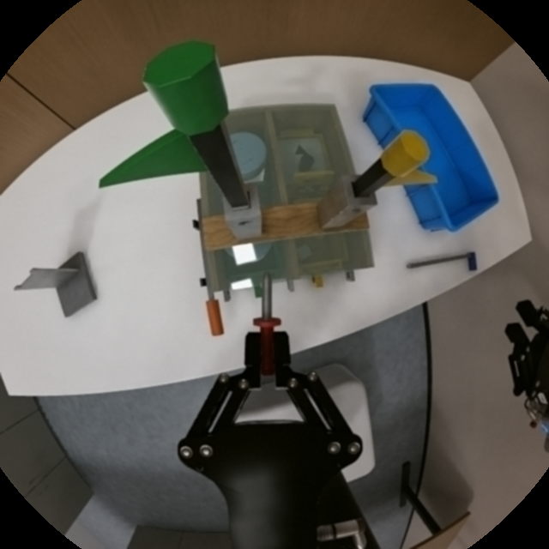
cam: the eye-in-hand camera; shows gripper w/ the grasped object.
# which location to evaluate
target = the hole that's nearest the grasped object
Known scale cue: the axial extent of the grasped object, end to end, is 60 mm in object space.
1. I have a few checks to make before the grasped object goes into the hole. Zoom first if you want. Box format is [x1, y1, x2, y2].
[190, 190, 330, 330]
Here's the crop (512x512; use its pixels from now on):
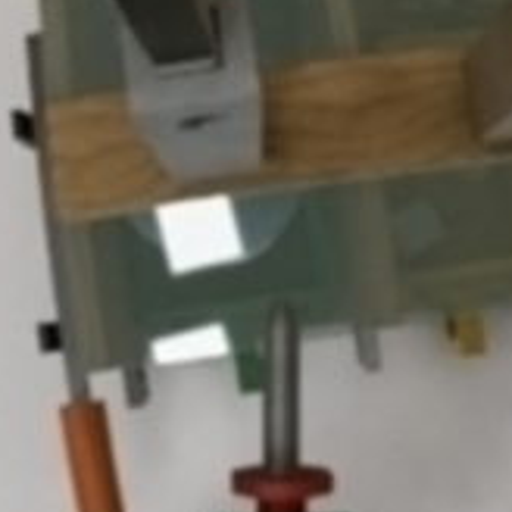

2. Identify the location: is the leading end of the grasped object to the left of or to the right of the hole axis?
right

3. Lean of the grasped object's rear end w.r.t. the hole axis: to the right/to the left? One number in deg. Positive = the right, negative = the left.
-9

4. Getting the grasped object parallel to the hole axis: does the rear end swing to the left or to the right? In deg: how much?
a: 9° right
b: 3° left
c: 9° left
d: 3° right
a

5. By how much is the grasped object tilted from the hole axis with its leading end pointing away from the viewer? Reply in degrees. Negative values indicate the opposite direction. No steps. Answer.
1

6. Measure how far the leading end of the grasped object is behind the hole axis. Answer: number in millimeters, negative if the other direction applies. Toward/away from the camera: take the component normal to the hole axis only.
-2.6
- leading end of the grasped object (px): [281, 299]
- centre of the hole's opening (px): [200, 122]
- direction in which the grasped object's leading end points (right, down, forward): [0.00, -1.00, 0.01]
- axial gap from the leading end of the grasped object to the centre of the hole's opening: 30.1 mm
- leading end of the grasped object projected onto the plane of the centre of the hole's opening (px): [253, 111]
